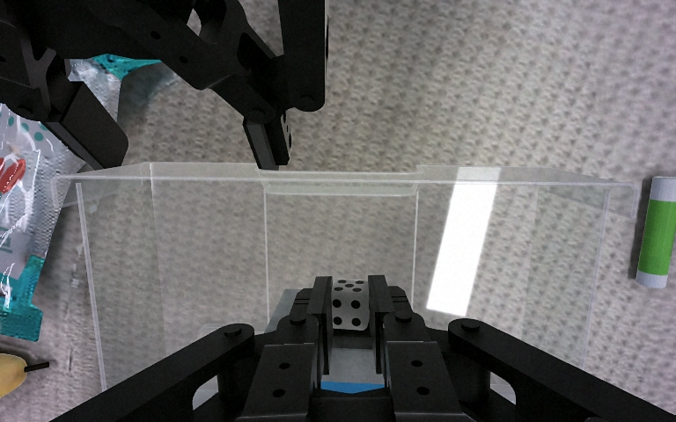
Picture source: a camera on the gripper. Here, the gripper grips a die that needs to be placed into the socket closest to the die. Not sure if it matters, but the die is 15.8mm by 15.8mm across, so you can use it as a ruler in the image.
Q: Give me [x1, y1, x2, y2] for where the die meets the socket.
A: [300, 260, 410, 370]
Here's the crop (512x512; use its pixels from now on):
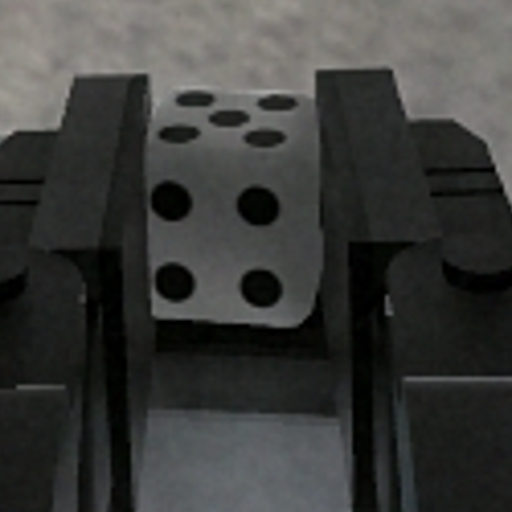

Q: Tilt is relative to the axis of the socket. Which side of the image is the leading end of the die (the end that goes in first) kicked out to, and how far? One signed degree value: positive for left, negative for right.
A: -3°

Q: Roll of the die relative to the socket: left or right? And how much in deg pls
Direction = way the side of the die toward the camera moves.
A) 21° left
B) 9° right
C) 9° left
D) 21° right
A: C

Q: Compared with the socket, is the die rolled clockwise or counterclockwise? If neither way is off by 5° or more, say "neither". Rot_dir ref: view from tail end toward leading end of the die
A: Clockwise

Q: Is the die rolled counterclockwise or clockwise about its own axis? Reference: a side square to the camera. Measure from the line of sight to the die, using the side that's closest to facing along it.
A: Clockwise

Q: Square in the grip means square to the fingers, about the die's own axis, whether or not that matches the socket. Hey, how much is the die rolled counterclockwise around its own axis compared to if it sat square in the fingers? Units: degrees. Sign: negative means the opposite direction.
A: -10

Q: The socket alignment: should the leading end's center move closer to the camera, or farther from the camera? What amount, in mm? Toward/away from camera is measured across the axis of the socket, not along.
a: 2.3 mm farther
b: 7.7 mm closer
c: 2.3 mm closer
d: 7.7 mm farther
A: d

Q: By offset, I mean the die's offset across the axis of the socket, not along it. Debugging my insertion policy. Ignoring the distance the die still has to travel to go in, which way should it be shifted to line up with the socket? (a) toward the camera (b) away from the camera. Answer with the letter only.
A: b
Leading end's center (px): [234, 284]
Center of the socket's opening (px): [252, 288]
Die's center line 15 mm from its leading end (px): [229, 126]
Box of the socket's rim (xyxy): [135, 234, 369, 350]
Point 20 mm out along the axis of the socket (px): [258, 86]
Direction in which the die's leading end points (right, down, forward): [0.04, 0.98, 0.21]
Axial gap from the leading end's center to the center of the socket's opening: 4.4 mm
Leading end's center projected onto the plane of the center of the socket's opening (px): [233, 330]
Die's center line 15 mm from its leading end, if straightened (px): [238, 125]
